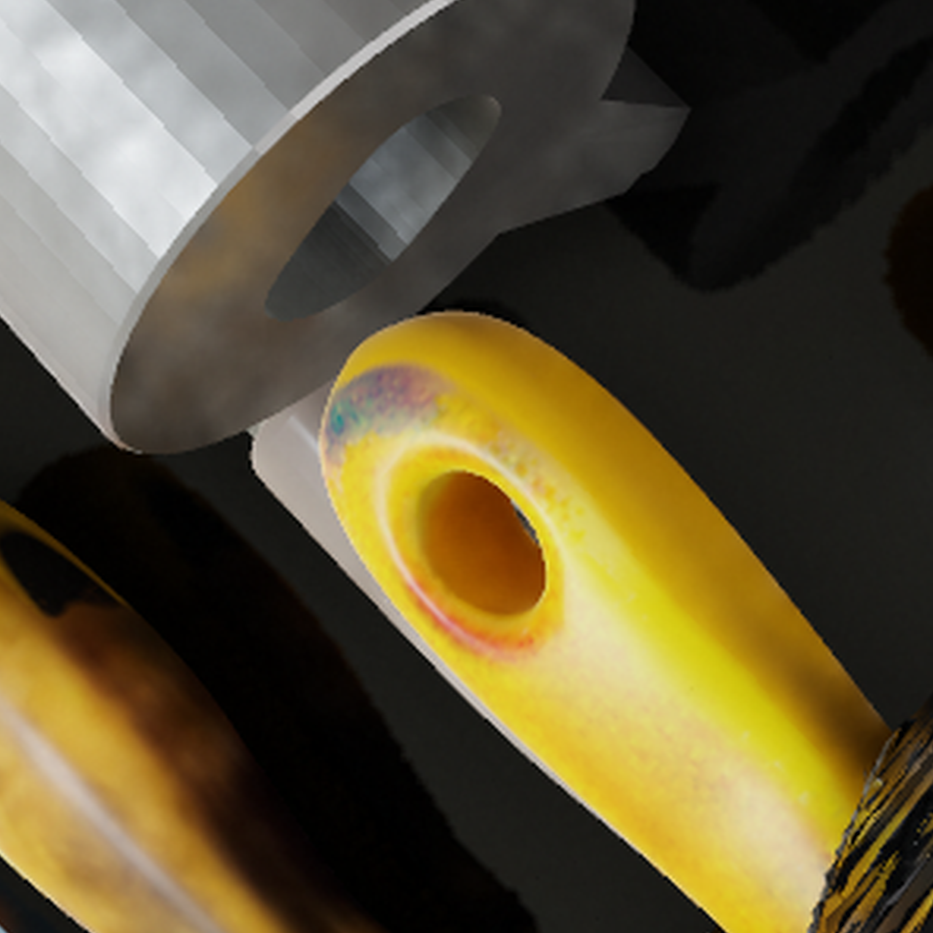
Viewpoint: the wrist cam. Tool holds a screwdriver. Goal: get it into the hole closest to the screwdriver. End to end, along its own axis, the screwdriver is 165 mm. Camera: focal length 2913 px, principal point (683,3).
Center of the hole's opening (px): (384,209)
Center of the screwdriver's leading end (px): (362,344)
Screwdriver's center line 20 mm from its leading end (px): (565,567)
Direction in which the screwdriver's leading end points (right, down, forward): [-0.68, -0.68, 0.29]
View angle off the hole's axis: 71°
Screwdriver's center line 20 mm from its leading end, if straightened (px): (567,564)
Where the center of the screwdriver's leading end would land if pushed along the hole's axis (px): (295,272)
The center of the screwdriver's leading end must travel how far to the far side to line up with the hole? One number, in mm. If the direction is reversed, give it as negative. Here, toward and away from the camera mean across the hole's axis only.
3.0
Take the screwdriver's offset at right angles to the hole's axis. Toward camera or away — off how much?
3.0 mm toward the camera.
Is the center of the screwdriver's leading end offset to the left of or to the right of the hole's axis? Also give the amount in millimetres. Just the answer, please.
7.2 mm left
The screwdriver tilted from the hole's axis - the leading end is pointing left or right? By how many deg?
0°
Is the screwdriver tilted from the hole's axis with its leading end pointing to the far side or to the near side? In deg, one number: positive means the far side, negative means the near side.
-1
